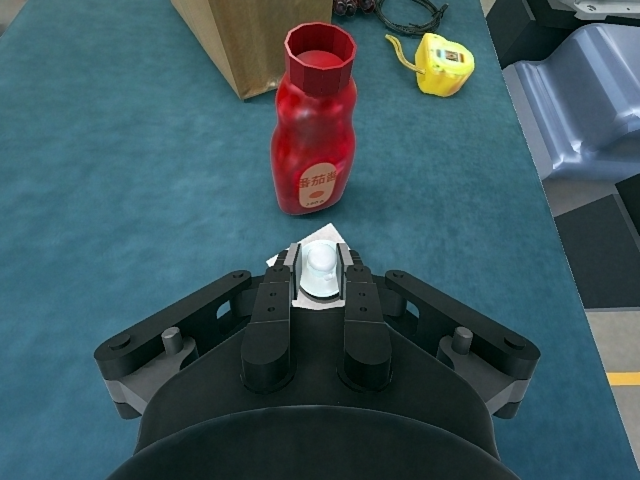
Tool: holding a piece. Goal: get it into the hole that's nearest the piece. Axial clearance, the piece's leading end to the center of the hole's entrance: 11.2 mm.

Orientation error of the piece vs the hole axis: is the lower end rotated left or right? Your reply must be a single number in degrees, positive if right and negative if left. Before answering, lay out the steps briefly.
Lower end at [322, 270]
30 mm back along its center line: [322, 258]
If it were straight, that would be at [326, 261]
The difference has a component of 4.6 px left
At about 1.47 px/mm, that's 4.6 / 1.47 = 3.1 mm
Its tail end leans asin(3.1 / 30) = 6° that way, so its lower end points right
Answer: 6

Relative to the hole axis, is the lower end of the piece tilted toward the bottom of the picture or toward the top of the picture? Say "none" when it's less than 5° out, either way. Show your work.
Lower end at [322, 270]
30 mm back along its center line: [322, 258]
If it were straight, that would be at [326, 261]
The difference has a component of 2.6 px toward the top of the picture
At about 1.44 px/mm, that's 2.6 / 1.44 = 1.8 mm
Its tail end leans asin(1.8 / 30) = 3° that way, so its lower end points toward the bottom of the picture
Answer: none
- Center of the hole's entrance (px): [324, 273]
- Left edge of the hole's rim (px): [298, 273]
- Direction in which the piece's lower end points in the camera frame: [0.03, 0.38, 0.92]
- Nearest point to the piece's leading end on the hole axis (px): [325, 271]
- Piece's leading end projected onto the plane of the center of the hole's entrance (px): [321, 273]
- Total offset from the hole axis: 2.3 mm
